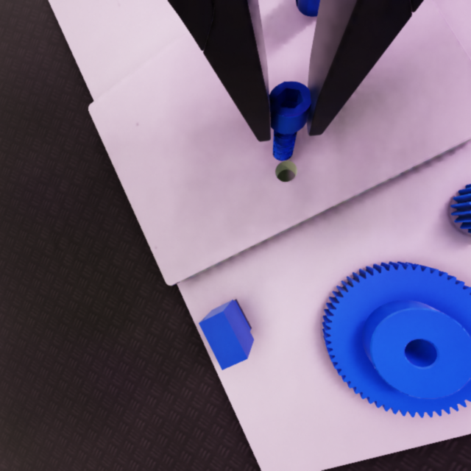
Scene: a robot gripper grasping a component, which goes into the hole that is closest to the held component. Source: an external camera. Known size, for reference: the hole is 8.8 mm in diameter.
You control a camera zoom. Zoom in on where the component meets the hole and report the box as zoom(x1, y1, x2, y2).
zoom(220, 80, 340, 200)
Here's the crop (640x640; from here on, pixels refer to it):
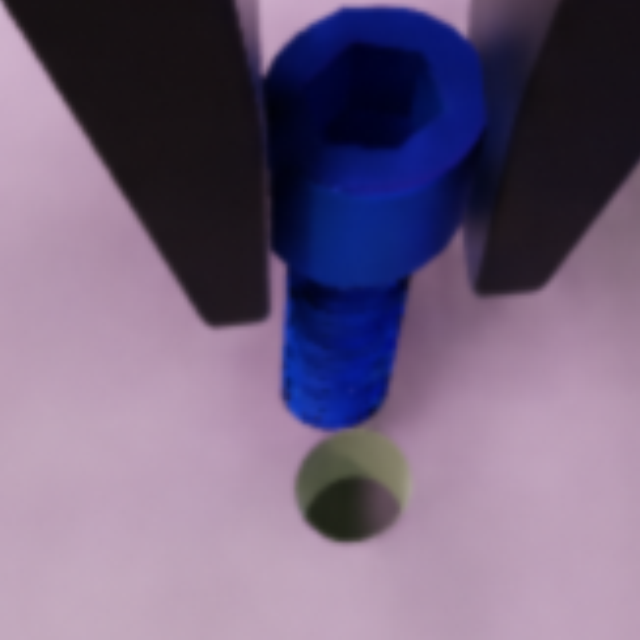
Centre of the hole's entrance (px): x=352, y=485
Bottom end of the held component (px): x=334, y=387
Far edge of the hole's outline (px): x=350, y=430
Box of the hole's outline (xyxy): [296, 429, 409, 541]
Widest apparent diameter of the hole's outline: 116 px
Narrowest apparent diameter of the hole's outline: 108 px
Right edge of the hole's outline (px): x=410, y=480
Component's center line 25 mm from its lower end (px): x=372, y=135
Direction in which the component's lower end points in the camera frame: [0.11, 0.24, 0.97]

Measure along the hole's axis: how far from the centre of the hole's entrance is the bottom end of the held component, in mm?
Can't tell exactly when looking along the axis: about 0 to 10 mm. A side view would help.
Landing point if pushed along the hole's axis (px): x=335, y=404

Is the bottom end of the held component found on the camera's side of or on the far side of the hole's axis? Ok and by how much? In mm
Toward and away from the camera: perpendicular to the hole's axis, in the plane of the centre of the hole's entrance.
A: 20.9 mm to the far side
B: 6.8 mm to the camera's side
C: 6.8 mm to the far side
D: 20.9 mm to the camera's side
C

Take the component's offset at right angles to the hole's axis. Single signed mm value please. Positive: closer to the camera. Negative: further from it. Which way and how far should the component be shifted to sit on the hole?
6.8

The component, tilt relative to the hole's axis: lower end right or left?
Left

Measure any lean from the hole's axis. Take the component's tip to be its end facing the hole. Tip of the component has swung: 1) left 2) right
1

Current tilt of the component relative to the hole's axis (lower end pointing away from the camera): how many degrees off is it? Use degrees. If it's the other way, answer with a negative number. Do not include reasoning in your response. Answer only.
-14

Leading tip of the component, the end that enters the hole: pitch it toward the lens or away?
Away
